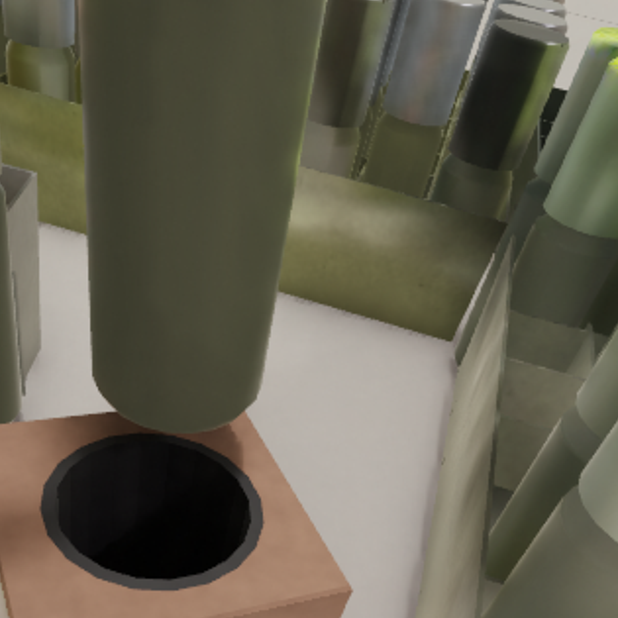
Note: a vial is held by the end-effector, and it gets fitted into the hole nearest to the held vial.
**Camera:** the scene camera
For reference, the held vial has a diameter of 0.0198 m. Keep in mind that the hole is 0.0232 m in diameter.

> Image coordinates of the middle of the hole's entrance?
(154, 504)
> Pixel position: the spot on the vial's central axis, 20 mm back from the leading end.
(188, 217)
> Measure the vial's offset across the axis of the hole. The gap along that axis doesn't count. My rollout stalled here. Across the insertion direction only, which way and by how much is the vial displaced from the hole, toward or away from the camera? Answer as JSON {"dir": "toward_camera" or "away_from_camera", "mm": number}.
{"dir": "away_from_camera", "mm": 10.8}
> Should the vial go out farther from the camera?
No
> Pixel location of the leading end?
(176, 387)
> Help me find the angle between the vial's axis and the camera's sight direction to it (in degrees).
56
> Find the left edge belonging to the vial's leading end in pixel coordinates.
(95, 380)
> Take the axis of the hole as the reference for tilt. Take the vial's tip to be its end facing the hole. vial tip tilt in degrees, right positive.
2
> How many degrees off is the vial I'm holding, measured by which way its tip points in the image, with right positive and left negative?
2°
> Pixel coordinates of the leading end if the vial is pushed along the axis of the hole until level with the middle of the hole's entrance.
(170, 447)
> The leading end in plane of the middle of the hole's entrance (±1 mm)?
no
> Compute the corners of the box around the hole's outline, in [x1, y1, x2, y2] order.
[55, 441, 250, 578]
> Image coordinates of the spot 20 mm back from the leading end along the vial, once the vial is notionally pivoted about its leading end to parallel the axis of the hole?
(195, 219)
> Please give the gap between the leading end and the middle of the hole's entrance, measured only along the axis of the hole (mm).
9.2
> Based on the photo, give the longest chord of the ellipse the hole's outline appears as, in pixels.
195
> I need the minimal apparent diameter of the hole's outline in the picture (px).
137
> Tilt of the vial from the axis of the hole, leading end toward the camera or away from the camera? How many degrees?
1° toward
